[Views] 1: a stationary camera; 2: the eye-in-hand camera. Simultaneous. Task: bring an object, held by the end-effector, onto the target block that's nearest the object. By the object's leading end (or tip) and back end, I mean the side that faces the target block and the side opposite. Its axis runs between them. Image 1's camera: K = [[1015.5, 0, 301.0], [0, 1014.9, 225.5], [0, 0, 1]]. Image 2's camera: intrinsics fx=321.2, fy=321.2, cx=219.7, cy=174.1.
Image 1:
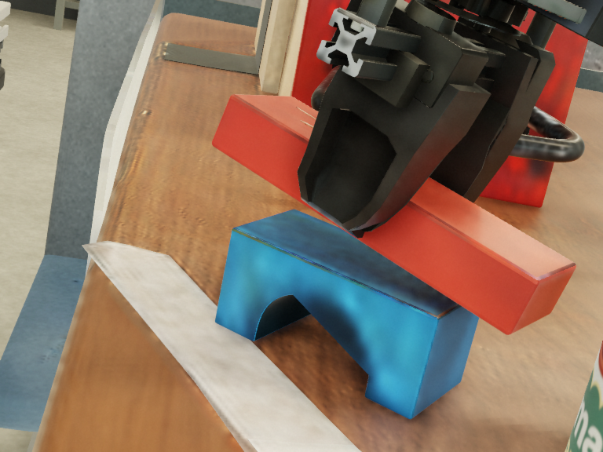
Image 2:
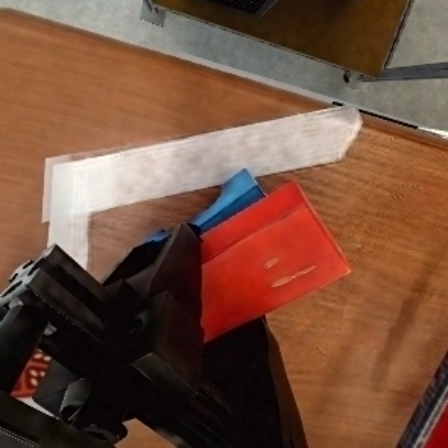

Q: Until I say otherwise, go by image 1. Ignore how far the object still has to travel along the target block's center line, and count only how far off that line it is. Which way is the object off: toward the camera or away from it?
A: Toward the camera, 4.0 mm.
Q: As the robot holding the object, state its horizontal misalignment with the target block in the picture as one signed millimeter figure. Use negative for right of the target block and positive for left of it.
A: -2.2 mm
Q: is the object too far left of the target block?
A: no
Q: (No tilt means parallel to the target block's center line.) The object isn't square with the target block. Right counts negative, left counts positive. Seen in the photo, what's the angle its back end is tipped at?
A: -11.4°
